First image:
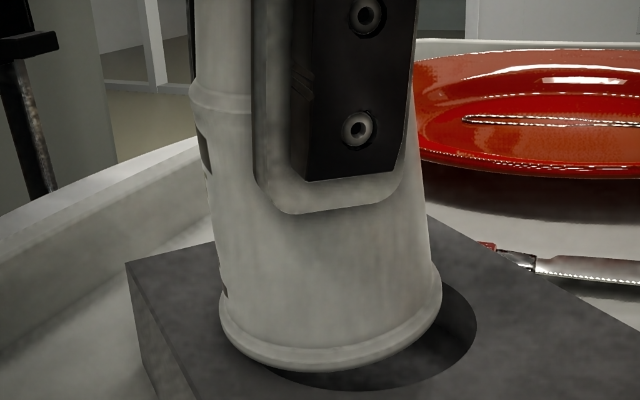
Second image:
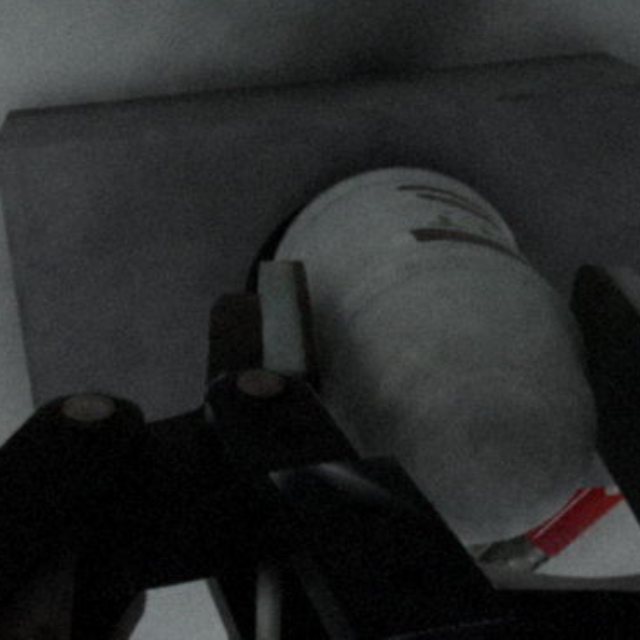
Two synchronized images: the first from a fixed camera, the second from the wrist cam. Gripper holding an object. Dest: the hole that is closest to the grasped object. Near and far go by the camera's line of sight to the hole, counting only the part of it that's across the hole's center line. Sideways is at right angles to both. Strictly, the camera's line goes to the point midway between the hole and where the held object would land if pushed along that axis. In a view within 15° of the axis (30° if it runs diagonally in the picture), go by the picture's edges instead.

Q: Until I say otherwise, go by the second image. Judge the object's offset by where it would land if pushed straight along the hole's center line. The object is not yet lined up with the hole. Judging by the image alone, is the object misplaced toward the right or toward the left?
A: Toward the right
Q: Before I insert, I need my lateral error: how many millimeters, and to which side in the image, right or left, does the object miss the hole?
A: 5 mm, right
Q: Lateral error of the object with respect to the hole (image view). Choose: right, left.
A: Right
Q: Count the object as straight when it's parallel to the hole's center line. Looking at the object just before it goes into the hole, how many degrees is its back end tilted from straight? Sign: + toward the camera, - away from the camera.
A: +7°
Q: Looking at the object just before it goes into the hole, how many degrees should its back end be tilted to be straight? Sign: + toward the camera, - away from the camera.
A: -7°
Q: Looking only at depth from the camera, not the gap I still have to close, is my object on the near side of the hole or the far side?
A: It's on the near side.
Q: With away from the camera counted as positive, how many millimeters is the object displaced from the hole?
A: -3 mm
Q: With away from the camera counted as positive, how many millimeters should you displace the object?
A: 3 mm
